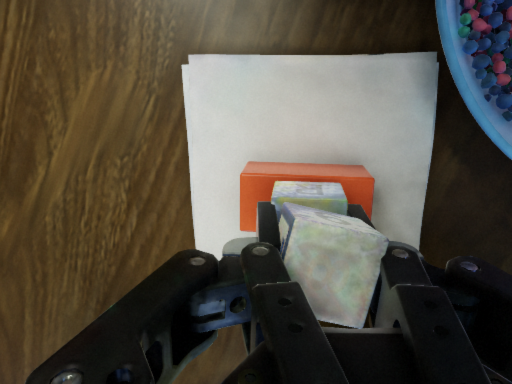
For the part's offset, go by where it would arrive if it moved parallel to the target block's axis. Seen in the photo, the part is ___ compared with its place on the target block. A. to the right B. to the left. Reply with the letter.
A
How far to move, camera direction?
2 mm toward the camera.
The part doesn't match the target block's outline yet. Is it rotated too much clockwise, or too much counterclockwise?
It's rotated too much clockwise.
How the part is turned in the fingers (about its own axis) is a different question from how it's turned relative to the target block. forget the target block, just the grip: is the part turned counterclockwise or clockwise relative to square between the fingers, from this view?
clockwise
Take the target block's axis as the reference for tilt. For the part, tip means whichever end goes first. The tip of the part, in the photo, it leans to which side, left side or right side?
left
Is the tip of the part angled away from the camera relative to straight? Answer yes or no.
yes
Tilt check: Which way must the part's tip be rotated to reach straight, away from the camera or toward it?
The tip must be rotated 5.2° toward the camera.
